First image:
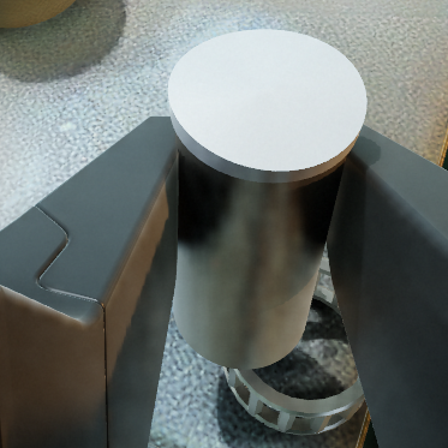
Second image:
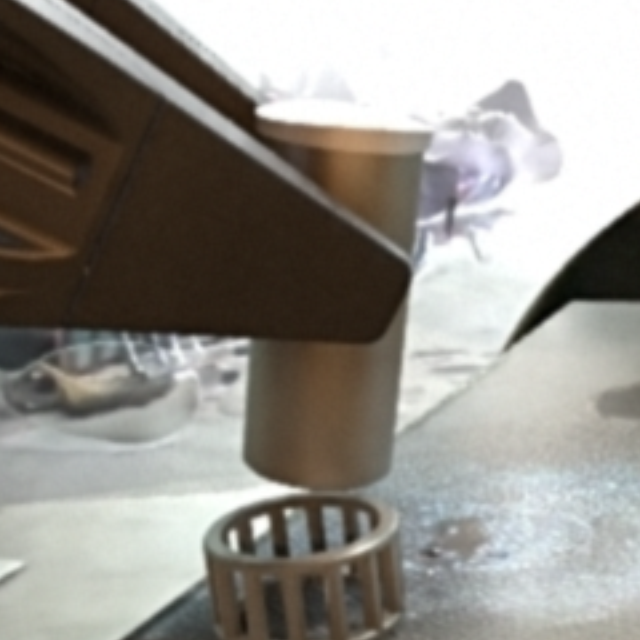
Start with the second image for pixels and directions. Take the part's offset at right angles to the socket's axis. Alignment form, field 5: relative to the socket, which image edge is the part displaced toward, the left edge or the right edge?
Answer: Right edge
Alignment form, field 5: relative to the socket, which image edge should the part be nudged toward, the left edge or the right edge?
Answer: Left edge
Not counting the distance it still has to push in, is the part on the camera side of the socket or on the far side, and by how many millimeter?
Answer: On the far side, 9.7 mm.
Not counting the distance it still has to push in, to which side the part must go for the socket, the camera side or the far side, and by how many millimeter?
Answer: To the camera side, 9.7 mm.
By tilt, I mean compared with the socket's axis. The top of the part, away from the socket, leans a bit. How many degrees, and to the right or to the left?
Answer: 10.4° to the right
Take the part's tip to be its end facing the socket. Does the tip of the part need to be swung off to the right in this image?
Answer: Yes.
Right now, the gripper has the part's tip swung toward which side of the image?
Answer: Left
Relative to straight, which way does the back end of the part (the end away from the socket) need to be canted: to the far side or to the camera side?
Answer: Far side
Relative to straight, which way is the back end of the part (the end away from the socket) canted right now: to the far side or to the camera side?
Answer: Camera side
